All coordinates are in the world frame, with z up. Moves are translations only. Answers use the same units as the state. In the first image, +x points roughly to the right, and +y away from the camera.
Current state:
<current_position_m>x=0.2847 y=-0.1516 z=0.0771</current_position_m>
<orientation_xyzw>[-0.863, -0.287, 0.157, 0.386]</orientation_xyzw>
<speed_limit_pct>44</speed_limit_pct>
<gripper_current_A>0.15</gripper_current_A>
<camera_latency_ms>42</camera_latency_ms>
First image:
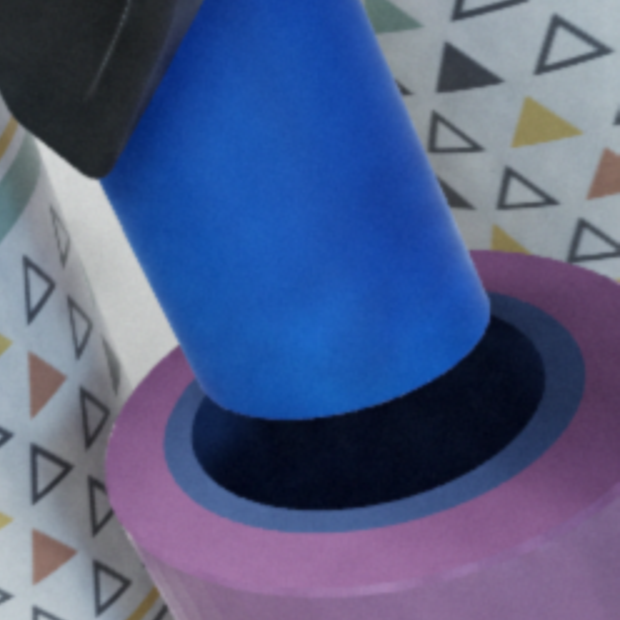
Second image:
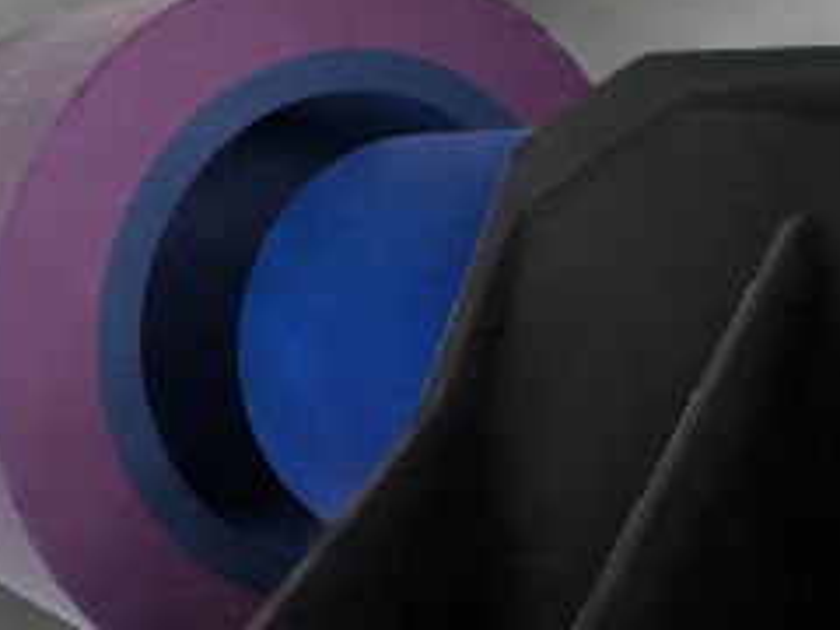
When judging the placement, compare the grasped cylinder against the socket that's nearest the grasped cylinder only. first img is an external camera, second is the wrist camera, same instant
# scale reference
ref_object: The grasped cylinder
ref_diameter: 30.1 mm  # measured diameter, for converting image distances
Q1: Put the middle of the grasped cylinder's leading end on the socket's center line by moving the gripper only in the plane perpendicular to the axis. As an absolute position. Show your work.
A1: Now at x=0.2847 y=-0.1516 z=0.0771
Move by x=-0.0011 y=-0.0012 z=0.0000
x: 0.2847 - 0.0011 = 0.2836
y: -0.1516 - 0.0012 = -0.1528
z: 0.0771 + 0.0000 = 0.0771
Final answer: x=0.2836 y=-0.1528 z=0.0771
